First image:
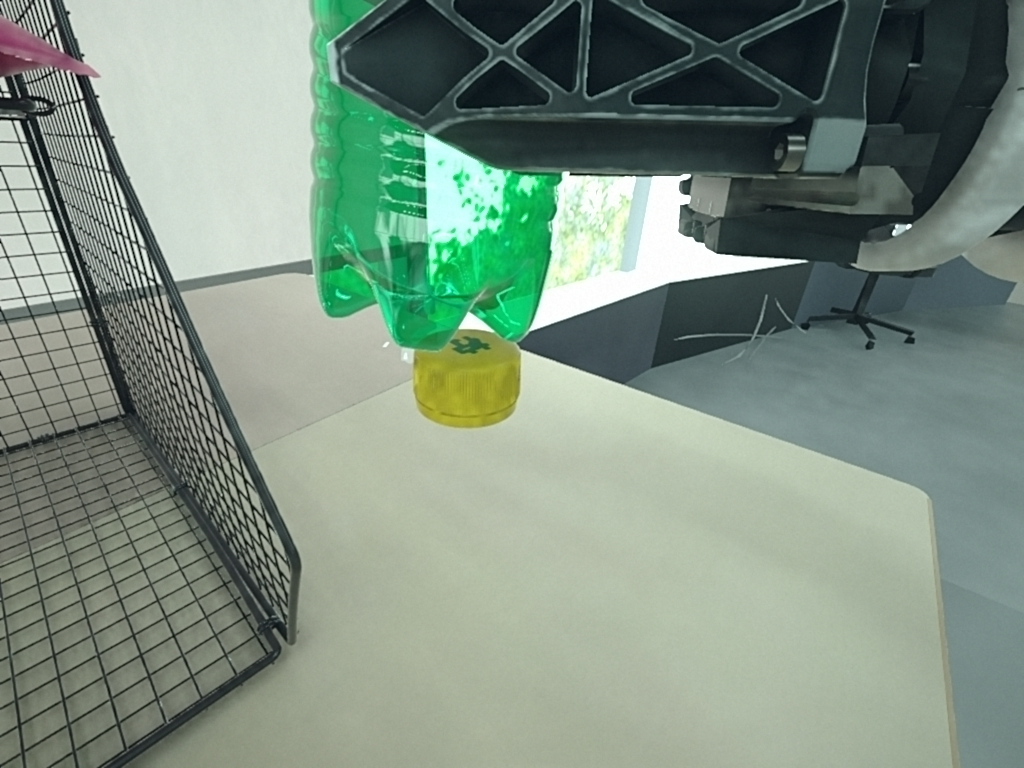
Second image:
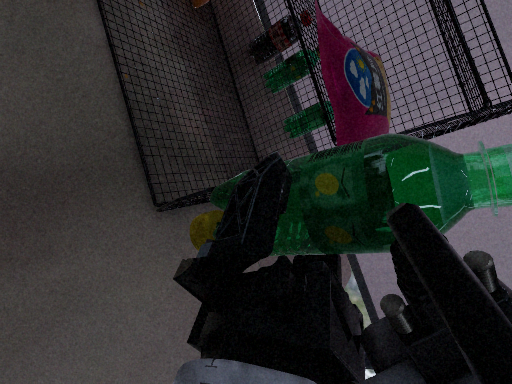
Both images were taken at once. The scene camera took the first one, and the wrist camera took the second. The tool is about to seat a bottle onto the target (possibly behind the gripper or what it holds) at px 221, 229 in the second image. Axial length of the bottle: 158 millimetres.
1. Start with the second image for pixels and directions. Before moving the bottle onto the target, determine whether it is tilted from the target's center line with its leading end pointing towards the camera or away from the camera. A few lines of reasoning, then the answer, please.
If it were straight, the bottle would be seen about 50° from end-on
It's seen about 49° from end-on
Its back end leans 50 - 49 = 1° towards the camera, so its leading end points away from the camera
=> Away

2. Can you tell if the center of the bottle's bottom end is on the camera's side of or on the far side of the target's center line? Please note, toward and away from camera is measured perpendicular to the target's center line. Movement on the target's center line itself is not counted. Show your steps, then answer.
The second image: leading end at (233, 216), target at (221, 229)
The first image: leading end at (429, 318), target at (468, 345)
Let g be the gap along the axis, d the offset away from the second image's camera, and s the offset downward in the second image
s ≈ -6.6 mm
In the second image it looks 10.4 mm out along the axis: 0.73 g + 0.68 d + 0.02 s = 10.4
In the first image it looks -10.4 mm across the axis (right is positive): -0.68 d + 0.73 s = -10.4
Solving: g = 6.8 mm, d = 8.2 mm
=> Far side
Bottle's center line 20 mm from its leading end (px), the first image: (436, 241)
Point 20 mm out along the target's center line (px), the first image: (469, 271)
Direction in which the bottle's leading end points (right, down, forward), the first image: [-0.16, 0.90, 0.40]
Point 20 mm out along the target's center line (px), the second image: (243, 223)
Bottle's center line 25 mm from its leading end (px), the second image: (261, 211)
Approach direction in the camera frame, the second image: [-0.78, 0.28, 0.55]
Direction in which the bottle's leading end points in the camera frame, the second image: [-0.80, 0.16, 0.58]
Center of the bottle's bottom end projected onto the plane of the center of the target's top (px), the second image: (226, 218)
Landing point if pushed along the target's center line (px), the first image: (429, 341)
